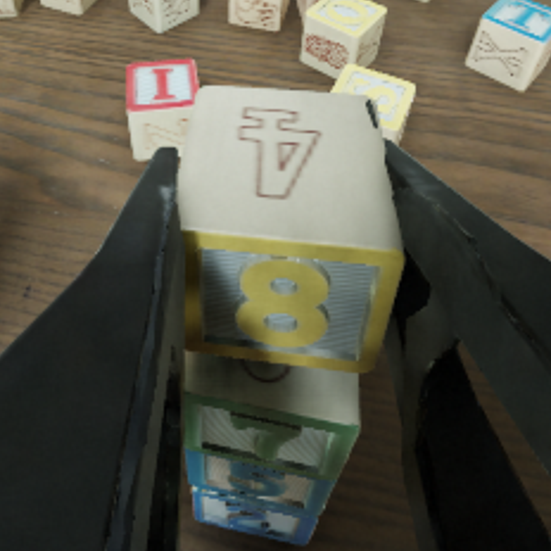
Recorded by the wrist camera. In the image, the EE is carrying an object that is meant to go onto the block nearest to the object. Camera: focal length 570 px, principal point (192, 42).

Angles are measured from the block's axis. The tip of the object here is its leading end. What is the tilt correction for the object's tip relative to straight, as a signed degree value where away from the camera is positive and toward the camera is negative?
+4.7°
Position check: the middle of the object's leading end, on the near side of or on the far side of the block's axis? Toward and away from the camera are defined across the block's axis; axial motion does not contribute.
far side
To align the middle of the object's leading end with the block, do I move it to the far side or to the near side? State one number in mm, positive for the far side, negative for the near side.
-2
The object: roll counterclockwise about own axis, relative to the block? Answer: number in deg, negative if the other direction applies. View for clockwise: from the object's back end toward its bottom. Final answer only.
2.9
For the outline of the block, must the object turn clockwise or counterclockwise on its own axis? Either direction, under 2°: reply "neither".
clockwise
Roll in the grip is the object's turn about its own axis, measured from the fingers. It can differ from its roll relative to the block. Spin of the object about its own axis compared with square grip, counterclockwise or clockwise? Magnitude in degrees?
8.1° clockwise
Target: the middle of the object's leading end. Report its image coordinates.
(274, 276)
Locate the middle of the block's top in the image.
(274, 315)
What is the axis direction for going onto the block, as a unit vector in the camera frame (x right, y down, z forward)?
[0.03, 0.77, 0.63]
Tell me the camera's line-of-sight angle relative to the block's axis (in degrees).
25.7
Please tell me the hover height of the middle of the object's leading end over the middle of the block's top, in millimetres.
9
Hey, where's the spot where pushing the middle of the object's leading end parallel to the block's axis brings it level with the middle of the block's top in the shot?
(271, 302)
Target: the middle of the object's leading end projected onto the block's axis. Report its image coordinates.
(277, 290)
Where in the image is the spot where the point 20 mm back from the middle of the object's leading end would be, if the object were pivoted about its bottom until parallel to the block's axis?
(283, 209)
